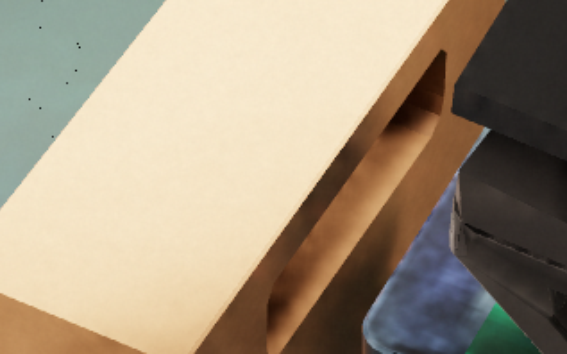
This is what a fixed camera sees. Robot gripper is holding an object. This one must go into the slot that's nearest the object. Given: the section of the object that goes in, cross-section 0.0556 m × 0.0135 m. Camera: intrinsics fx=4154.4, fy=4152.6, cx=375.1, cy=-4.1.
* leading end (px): (430, 232)
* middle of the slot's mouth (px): (358, 202)
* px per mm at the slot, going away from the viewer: 1.9
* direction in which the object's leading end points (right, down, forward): [-0.90, -0.33, 0.30]
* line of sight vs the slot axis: 73°
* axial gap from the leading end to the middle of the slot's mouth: 11.6 mm
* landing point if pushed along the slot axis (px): (364, 206)
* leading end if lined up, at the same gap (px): (425, 229)

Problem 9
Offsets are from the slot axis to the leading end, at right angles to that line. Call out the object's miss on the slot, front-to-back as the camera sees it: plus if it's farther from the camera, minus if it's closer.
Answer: +3.3 mm

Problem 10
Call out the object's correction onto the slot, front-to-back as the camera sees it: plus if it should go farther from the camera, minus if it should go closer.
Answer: -3.3 mm

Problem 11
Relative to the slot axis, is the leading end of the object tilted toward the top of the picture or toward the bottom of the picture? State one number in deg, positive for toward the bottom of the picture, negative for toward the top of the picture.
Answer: 0

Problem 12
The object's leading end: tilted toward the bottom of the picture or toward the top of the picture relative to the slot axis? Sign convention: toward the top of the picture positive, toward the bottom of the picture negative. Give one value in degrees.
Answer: 0

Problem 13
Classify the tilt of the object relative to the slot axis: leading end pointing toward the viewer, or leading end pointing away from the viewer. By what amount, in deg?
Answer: toward, 1°

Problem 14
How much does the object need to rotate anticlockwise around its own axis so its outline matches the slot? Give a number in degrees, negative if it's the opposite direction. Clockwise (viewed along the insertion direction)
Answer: -3

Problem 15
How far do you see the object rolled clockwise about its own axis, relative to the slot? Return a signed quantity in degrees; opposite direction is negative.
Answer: -3
